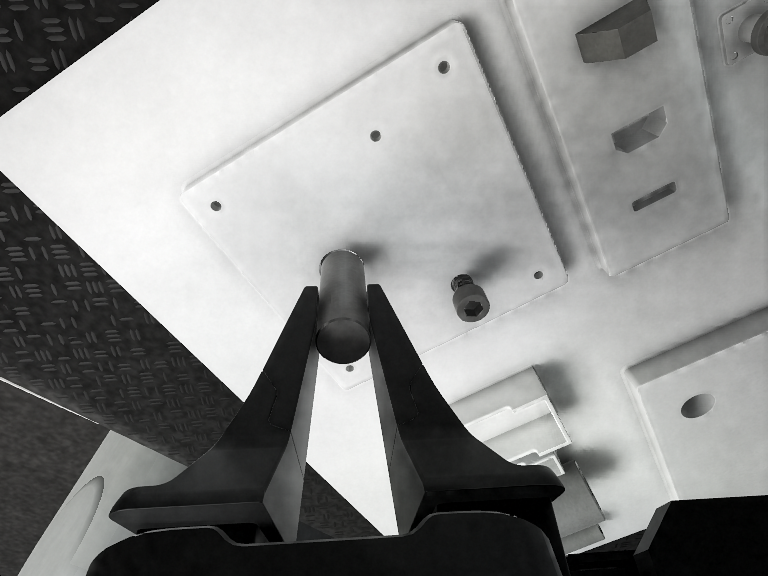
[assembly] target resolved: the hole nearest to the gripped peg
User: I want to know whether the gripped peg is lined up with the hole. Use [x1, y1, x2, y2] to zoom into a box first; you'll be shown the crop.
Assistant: [250, 180, 460, 390]
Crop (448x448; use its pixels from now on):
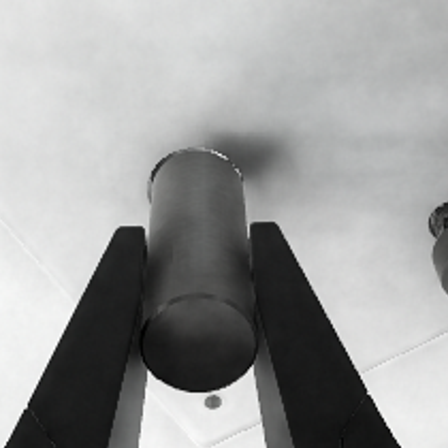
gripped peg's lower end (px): (197, 191)
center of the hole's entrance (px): (195, 190)
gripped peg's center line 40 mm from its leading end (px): (198, 310)
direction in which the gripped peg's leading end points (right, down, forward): [-0.08, -0.45, 0.89]
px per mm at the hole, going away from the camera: 4.8
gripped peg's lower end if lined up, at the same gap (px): (196, 208)
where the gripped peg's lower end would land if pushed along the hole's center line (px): (197, 173)
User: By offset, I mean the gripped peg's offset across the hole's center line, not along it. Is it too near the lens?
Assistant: Yes
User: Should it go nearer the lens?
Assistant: No
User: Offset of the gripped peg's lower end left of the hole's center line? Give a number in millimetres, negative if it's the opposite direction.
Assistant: -0.4
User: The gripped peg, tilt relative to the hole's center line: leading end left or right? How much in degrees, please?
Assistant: right, 1°
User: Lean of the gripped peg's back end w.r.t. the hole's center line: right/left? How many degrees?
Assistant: left, 1°
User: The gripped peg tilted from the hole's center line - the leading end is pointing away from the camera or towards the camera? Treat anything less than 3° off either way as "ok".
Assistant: away
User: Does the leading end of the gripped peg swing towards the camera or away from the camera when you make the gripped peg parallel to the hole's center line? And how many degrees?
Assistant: towards, 5°
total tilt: 5°
